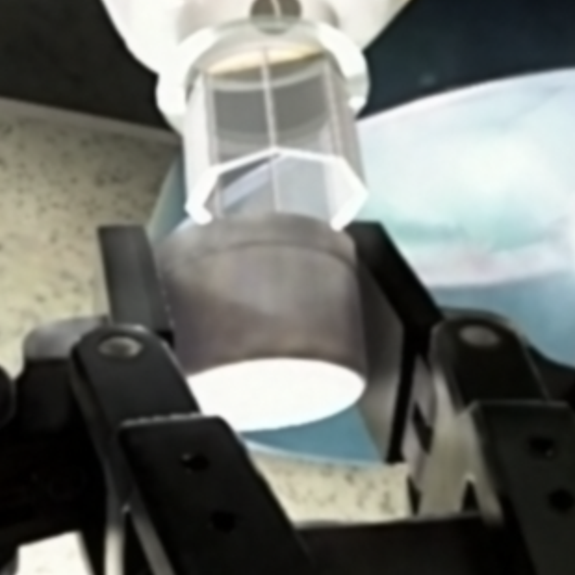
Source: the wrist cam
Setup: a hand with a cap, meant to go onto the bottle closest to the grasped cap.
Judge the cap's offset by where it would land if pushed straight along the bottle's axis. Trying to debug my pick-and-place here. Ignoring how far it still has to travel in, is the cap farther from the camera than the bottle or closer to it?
Farther
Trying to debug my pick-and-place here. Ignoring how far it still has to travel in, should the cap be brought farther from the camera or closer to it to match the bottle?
Closer
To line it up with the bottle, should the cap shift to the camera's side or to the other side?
the camera's side
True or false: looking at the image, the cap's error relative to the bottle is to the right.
False
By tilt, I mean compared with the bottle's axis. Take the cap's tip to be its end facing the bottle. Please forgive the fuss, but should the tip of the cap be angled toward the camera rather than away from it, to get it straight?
No
